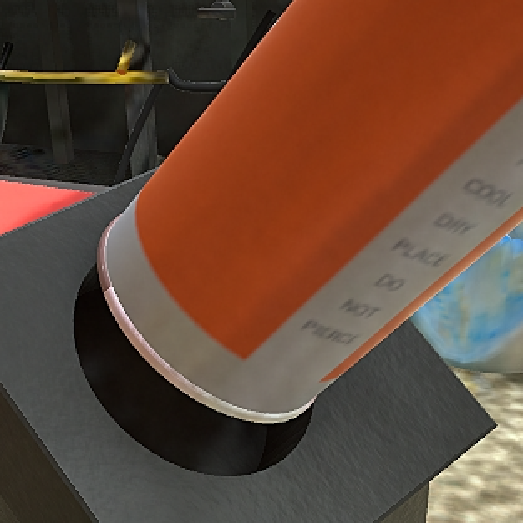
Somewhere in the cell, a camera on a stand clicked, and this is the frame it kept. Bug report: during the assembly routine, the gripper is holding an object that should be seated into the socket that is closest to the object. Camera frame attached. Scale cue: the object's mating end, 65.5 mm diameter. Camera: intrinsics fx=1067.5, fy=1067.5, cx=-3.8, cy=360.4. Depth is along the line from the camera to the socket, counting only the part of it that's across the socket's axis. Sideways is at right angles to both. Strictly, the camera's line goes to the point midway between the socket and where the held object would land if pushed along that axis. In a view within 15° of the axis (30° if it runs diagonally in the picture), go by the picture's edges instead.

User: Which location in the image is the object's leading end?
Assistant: (208, 313)
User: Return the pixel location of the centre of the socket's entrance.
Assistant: (197, 351)
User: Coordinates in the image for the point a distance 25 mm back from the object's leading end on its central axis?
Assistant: (273, 246)
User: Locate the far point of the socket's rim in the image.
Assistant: (263, 283)
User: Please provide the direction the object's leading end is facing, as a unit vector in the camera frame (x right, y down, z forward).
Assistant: [-0.47, 0.59, 0.66]
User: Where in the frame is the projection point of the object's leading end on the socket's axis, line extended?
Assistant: (212, 336)
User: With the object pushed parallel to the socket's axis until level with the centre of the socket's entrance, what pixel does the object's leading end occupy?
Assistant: (193, 328)
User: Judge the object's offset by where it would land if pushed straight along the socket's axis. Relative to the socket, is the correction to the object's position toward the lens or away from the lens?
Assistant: Toward the lens
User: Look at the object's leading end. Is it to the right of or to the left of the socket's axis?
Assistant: left
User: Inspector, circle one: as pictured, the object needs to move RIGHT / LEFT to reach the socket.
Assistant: Right
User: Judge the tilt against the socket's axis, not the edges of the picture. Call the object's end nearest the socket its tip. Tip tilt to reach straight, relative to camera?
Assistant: 14° away from the camera.
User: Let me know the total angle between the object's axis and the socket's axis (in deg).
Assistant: 14
